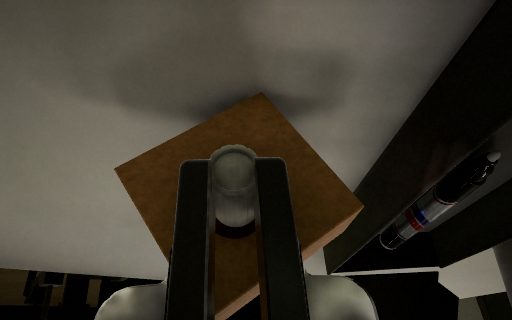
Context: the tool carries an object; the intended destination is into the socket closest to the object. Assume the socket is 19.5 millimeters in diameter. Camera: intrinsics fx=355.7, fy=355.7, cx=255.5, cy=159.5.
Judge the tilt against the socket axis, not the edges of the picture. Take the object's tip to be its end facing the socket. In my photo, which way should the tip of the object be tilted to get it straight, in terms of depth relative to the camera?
Toward the camera
